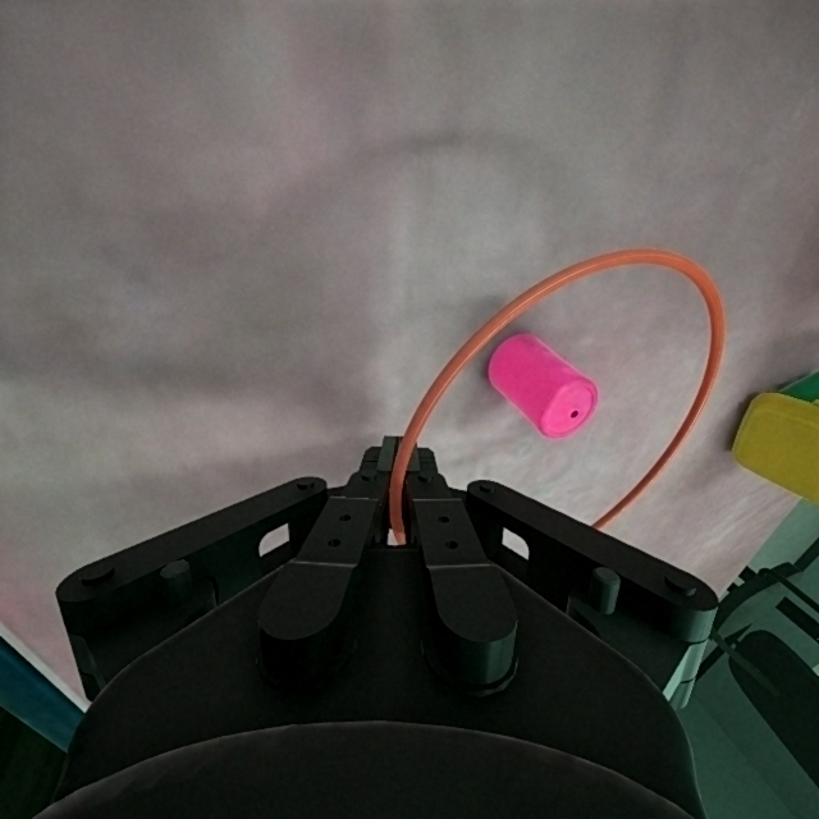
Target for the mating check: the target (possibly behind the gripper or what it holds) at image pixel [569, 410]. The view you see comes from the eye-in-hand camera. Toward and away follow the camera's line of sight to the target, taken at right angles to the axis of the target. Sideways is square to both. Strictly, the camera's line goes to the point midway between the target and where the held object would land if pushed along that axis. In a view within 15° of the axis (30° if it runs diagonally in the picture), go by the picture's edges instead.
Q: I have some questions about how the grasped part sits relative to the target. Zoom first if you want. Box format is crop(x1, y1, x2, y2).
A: crop(280, 160, 760, 640)
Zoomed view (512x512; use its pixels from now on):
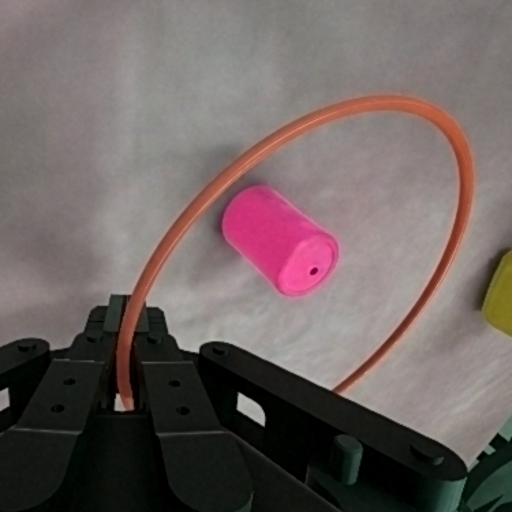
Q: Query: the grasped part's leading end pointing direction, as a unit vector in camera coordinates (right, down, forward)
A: [-0.37, -0.51, 0.78]
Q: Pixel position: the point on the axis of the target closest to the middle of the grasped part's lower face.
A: (327, 281)
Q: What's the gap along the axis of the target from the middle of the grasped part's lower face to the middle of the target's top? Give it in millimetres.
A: 9.5 mm
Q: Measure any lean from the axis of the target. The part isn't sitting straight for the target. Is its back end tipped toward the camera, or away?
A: Away
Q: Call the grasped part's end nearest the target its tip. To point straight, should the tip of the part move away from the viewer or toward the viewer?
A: away
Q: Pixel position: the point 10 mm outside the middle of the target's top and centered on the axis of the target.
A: (328, 282)
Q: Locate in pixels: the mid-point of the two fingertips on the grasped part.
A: (127, 324)
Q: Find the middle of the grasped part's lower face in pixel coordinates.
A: (303, 309)
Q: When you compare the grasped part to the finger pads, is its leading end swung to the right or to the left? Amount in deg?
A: Hard to tell from this view: somewhere between 27° left and 4° right. I'd look again from closer, or from another side.
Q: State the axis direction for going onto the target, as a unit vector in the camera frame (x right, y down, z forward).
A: [-0.32, -0.50, 0.80]
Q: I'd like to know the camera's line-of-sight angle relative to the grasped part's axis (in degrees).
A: 59°
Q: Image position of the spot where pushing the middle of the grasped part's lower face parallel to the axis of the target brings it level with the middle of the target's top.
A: (286, 294)
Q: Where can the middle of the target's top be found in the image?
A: (308, 267)
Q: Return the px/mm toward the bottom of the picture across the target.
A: 2.8
